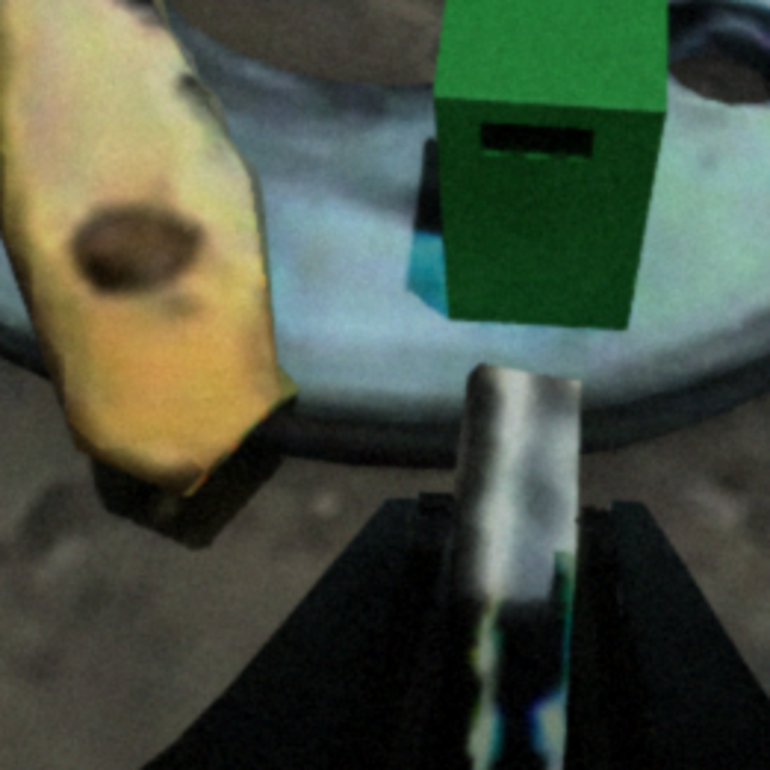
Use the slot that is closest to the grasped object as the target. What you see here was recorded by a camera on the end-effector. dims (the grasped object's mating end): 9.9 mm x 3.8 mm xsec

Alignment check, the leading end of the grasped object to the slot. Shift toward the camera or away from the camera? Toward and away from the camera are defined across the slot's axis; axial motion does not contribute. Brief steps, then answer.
Leading end at (524, 377), slot at (536, 142)
Gap along the axis ≈ 30.3 mm
Pushed straight in, it lands at (544, 105)
Its miss has a component of 37.5 px toward the camera
Scale that way ≈ 5.9 px/mm
Offset = 37.5 / 5.9 = 6.4 mm
Final answer: Away
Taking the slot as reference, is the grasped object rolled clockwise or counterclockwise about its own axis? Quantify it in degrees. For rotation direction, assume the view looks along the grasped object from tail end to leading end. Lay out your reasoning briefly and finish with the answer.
Across its leading end, its midline runs from (473, 367) to (574, 387)
Matched to the slot, that would run from (470, 374) to (578, 381)
So it's rolled about 20° clockwise
Final answer: 20° clockwise
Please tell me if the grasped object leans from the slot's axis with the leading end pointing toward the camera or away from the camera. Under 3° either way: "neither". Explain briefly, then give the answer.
If it were straight, the grasped object would be seen about 64° from end-on
It's seen about 70° from end-on
Its tail end leans 70 - 64 = 6° away from the camera, so its leading end points toward the camera
Final answer: Toward
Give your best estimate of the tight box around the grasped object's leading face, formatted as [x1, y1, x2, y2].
[466, 360, 583, 393]
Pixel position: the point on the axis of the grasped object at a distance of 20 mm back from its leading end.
(506, 615)
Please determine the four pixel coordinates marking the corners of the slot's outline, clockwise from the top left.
(479, 121), (595, 129), (591, 162), (480, 154)
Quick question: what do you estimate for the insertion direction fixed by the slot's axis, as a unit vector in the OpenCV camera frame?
[0.03, -0.82, 0.57]
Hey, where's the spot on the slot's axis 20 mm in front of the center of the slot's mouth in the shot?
(524, 309)
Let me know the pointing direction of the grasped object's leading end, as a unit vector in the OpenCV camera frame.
[0.04, -0.87, 0.49]
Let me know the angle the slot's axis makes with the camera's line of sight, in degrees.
53
